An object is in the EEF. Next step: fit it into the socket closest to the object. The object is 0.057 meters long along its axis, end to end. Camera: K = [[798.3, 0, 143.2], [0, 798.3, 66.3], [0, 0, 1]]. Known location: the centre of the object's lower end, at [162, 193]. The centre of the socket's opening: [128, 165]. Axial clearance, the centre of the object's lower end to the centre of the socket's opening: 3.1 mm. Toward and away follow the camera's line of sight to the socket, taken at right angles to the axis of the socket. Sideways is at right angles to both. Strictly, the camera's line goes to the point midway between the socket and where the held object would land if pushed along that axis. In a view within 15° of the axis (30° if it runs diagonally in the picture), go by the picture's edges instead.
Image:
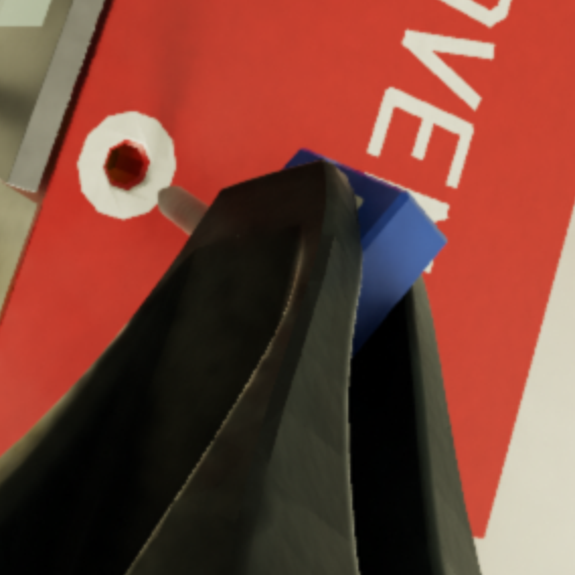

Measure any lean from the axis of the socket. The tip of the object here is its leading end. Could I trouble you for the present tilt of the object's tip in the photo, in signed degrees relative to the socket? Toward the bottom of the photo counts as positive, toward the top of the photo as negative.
-7°
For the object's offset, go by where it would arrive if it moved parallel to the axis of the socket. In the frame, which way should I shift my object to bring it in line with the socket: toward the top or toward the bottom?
top
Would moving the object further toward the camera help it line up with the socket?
Yes
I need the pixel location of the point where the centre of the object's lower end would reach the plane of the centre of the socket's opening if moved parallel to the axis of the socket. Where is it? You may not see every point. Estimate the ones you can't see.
[154, 190]
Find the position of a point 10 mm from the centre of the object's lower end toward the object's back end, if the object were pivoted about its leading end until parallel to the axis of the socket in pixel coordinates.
[188, 203]
